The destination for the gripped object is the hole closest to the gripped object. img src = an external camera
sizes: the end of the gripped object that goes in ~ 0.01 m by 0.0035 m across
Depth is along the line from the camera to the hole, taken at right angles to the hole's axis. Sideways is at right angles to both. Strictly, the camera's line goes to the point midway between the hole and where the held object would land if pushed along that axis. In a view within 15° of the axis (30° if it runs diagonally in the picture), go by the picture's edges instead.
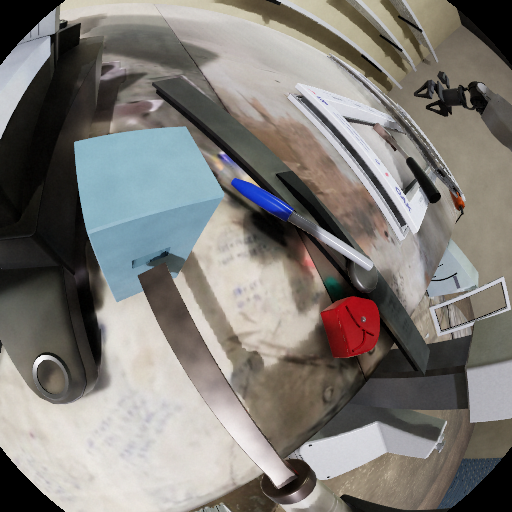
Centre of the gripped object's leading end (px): (151, 268)
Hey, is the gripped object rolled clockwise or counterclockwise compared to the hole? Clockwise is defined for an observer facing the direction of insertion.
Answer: Counterclockwise
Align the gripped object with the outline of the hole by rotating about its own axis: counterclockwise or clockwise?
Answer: Clockwise
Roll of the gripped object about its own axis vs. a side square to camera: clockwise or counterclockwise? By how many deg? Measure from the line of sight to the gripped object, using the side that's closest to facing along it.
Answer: 5° counterclockwise
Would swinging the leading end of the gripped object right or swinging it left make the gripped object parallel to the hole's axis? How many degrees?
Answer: 1° left
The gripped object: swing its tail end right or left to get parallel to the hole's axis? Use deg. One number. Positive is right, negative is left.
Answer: 1
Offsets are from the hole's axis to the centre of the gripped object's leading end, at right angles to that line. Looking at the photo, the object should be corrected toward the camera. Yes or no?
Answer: No
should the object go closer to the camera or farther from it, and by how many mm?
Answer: farther from the camera, 6 mm
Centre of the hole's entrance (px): (151, 257)
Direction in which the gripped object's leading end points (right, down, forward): [-0.48, -0.87, 0.13]
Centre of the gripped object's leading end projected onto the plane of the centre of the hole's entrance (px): (145, 254)
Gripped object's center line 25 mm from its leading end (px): (187, 342)
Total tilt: 1°
